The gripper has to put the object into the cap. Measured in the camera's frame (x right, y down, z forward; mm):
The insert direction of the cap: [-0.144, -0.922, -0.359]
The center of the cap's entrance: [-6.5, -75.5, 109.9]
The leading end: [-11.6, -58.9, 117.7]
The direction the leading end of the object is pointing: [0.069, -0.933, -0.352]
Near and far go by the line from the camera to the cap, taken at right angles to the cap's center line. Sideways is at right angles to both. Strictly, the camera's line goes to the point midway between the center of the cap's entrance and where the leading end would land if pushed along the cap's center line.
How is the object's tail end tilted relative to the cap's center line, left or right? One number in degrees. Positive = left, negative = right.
12

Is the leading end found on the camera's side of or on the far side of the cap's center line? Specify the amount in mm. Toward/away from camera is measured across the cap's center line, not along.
1.6 mm to the far side

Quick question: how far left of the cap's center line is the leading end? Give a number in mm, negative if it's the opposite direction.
7.6
